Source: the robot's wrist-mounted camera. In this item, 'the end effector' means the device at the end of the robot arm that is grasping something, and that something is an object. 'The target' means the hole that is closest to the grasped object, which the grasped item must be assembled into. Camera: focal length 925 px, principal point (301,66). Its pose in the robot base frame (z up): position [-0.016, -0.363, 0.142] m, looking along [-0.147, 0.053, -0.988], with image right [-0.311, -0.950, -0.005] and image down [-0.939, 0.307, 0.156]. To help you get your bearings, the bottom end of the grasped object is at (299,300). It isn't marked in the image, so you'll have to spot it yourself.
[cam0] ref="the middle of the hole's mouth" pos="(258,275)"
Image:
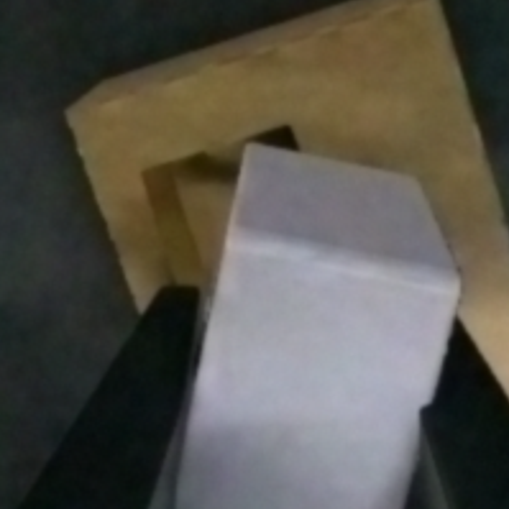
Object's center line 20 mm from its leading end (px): (299,387)
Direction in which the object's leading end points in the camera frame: [-0.01, -0.17, 0.99]
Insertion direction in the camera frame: [0.00, -0.16, 0.99]
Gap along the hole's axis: 14.7 mm
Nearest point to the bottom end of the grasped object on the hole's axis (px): (252,322)
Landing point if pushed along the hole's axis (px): (300,256)
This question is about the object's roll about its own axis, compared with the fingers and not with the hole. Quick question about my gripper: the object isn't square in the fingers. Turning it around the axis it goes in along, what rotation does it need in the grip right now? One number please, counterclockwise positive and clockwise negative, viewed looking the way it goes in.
12°
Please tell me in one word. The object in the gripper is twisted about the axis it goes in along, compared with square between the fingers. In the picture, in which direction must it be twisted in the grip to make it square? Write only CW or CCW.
CCW
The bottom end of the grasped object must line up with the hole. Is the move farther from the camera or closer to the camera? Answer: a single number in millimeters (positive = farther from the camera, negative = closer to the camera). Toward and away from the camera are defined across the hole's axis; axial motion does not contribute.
3.1
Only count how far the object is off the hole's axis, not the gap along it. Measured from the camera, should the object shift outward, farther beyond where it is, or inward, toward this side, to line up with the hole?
Outward
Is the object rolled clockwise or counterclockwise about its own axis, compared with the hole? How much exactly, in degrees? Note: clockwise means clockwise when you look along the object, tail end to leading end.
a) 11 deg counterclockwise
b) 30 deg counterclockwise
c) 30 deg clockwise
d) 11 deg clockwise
c
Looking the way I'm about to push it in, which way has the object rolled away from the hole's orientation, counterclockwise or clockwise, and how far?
Clockwise, 30°.
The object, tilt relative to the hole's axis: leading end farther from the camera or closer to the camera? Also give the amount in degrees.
1 deg closer
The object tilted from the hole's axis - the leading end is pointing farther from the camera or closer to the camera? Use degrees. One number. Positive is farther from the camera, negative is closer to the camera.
-1
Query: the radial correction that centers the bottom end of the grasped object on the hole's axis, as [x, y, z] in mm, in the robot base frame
[-0.8, 6.1, 0.0]
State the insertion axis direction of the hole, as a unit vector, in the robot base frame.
[0.00, 0.00, -1.00]
